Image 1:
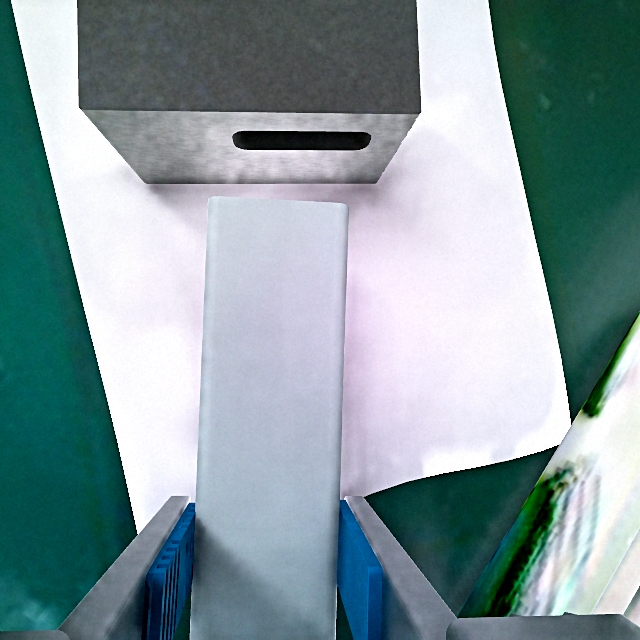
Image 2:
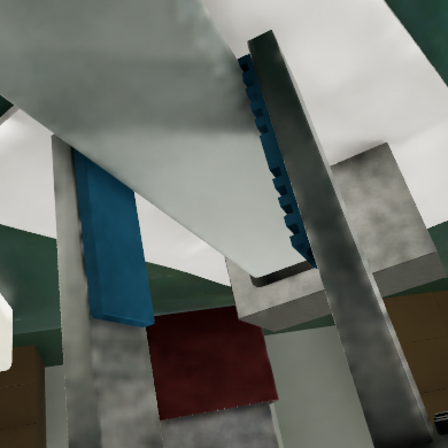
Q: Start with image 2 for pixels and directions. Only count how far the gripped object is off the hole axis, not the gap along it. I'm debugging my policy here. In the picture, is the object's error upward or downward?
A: Downward
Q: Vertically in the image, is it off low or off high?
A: Low
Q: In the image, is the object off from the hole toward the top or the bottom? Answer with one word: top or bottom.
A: bottom
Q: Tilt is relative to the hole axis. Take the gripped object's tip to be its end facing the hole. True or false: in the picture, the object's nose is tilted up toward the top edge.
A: False
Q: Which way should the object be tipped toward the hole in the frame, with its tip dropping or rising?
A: rising
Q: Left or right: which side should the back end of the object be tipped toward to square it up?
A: Left
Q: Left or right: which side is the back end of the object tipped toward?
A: Right
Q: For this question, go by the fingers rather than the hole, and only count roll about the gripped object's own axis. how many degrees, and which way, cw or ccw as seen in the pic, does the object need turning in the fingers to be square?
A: 2.0° cw
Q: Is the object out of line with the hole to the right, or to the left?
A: right
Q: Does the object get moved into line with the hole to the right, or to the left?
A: left
